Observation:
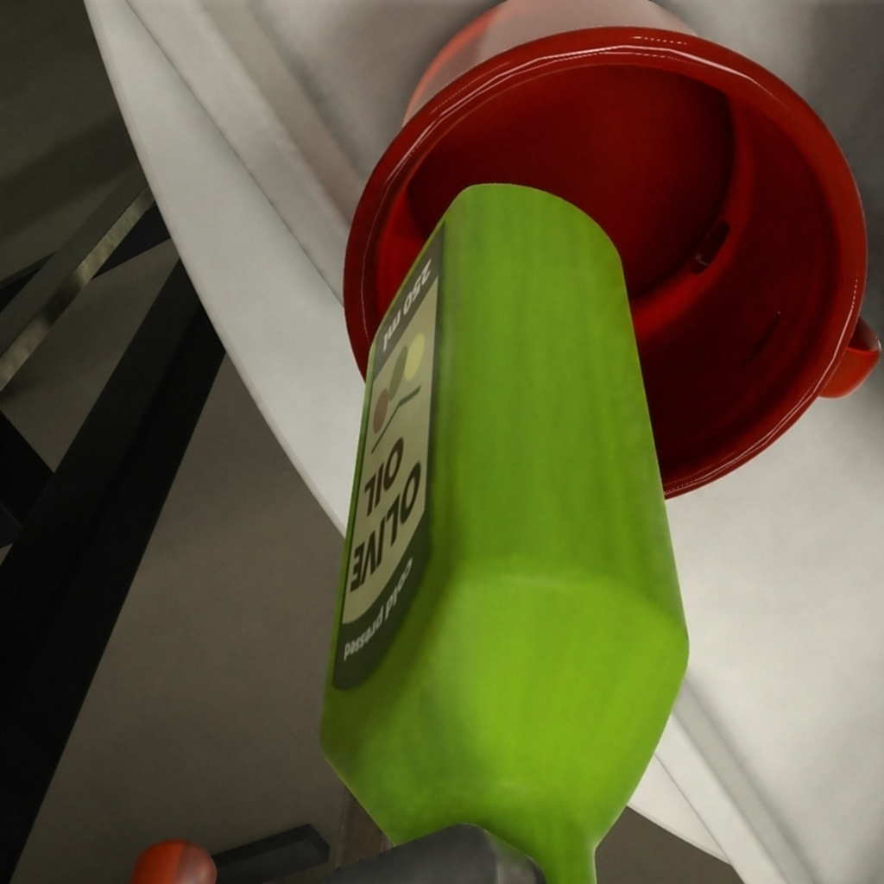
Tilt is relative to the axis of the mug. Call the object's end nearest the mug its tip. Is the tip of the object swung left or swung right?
It's swung right.
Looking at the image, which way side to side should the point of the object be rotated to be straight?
Left
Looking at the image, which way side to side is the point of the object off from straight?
Right
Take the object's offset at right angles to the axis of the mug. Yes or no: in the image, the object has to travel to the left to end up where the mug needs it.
No
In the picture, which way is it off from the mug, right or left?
left
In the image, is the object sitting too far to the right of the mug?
No
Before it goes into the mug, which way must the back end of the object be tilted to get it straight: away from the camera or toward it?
The back end must be tilted 8° toward the camera.
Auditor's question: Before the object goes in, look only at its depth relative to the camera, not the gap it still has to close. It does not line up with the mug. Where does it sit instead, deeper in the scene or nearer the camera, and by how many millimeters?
Nearer the camera, 10 mm
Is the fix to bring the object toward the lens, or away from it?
Away from the lens, 10 mm.
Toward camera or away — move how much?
10 mm away from the camera.
